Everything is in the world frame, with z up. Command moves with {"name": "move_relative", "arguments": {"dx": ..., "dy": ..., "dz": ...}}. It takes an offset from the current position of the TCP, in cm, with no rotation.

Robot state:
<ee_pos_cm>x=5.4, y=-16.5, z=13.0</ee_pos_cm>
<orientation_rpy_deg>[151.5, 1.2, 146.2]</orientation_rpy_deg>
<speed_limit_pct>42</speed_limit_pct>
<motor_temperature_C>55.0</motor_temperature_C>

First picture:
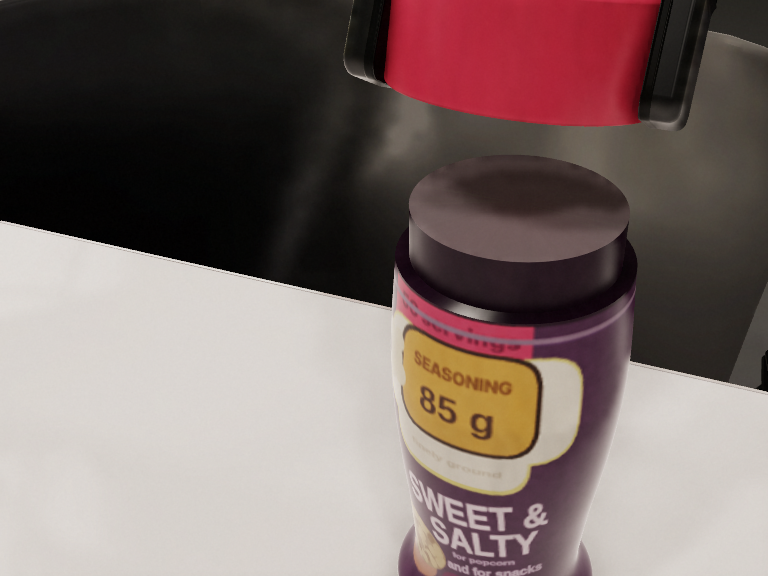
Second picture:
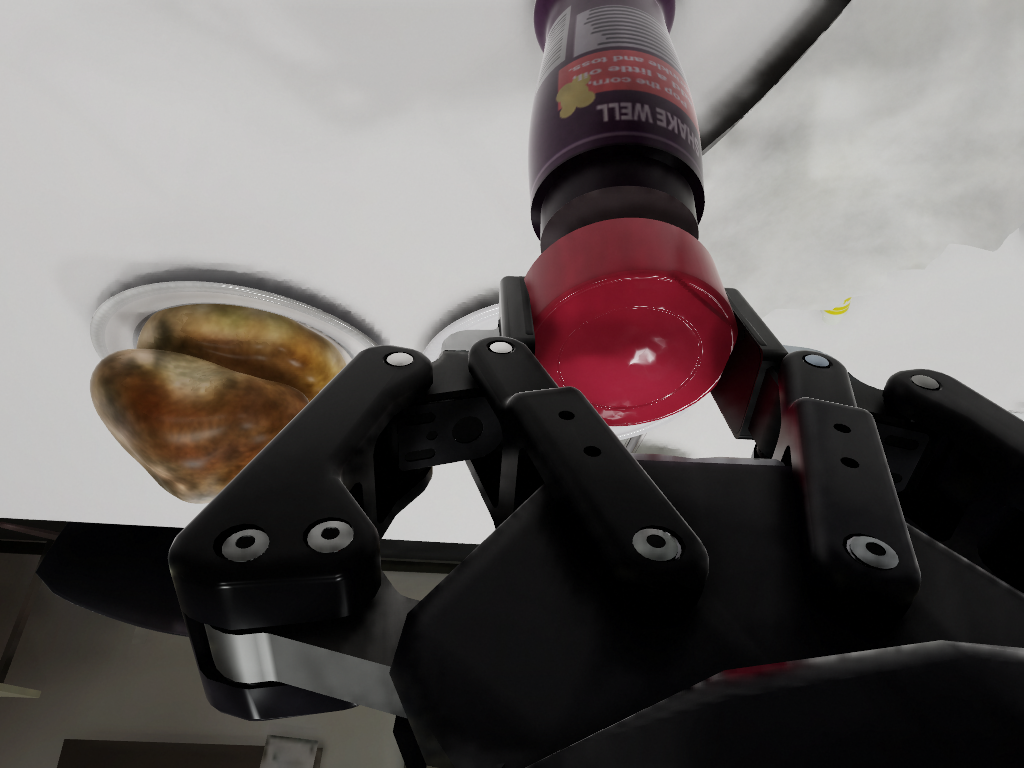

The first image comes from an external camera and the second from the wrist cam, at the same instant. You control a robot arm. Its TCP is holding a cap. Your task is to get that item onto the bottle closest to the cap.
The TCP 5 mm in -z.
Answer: {"name": "move_relative", "arguments": {"dx": 0.0, "dy": 0.0, "dz": -0.5}}
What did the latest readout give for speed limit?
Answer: 42%
